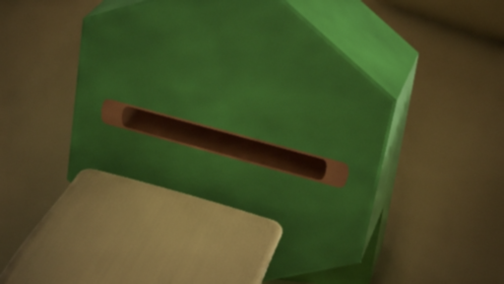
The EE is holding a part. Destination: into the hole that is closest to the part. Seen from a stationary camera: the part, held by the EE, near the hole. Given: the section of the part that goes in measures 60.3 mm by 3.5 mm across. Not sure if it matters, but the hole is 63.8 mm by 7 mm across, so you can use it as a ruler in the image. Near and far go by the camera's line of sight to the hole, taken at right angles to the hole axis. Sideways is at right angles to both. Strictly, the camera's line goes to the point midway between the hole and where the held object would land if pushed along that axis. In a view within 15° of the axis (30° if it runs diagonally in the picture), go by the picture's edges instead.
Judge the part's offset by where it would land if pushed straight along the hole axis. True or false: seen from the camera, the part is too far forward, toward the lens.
False
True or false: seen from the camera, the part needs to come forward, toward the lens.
True
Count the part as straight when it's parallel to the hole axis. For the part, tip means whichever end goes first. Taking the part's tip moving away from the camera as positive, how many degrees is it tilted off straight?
-7°
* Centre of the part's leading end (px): [183, 195]
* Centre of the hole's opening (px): [222, 142]
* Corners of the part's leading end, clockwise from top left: [92, 165], [277, 217], [276, 226], [91, 173]
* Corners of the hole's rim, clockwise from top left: [123, 105], [328, 160], [323, 181], [120, 125]
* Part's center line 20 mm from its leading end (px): [158, 238]
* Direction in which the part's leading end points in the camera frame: [0.29, -0.53, 0.79]
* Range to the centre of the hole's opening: 40.0 cm
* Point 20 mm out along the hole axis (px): [201, 172]
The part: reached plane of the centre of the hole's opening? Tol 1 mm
No
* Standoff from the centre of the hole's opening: 30.4 mm
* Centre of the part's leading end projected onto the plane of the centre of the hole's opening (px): [215, 149]
